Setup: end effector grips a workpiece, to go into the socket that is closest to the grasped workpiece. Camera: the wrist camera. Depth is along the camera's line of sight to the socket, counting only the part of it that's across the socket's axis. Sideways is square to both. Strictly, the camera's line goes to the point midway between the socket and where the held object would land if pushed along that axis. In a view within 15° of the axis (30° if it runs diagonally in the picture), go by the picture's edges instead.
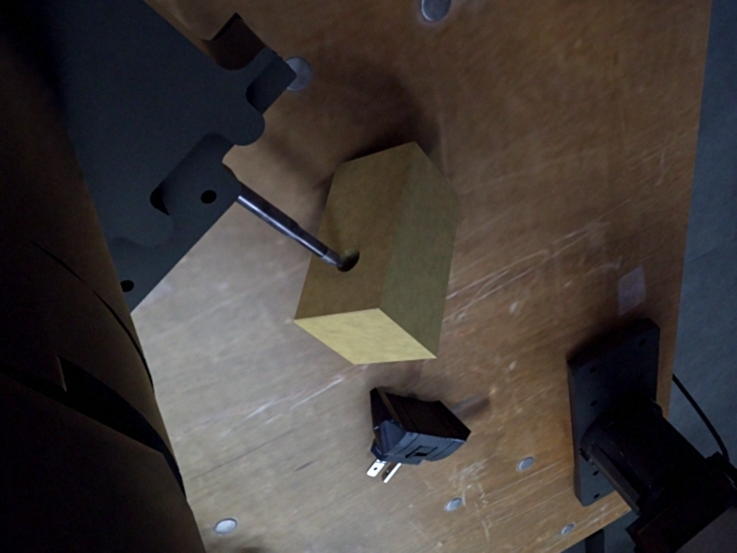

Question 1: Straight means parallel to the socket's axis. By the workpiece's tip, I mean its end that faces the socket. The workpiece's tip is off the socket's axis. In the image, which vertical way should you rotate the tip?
Down

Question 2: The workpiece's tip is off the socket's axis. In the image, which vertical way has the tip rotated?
Up

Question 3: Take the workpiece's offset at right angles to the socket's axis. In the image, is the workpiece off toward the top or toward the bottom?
Bottom

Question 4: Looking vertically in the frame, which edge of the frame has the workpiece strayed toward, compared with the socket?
The bottom edge

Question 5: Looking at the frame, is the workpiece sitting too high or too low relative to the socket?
Too low
